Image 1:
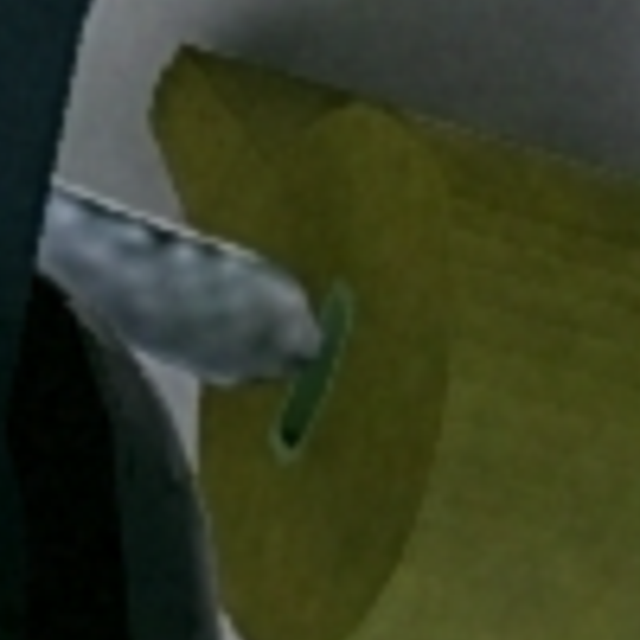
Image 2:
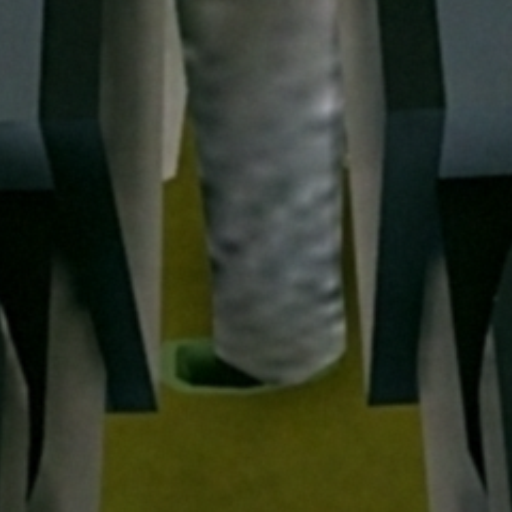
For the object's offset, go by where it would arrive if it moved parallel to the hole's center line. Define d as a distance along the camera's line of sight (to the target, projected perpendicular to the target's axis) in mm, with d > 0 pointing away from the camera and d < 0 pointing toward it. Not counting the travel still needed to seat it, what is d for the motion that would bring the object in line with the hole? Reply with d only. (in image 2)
3
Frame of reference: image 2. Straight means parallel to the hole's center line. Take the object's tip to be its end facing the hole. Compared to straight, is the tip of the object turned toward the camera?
No
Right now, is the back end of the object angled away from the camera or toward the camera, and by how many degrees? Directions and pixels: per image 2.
Toward the camera, 6 degrees
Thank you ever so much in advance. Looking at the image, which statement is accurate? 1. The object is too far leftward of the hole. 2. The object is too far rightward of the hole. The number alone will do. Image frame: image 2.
2
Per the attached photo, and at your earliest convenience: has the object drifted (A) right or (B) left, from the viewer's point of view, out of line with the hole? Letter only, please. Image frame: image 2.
A
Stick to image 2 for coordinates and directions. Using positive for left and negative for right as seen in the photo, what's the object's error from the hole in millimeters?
-2 mm
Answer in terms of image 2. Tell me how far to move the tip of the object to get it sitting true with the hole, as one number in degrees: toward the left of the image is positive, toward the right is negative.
-6°
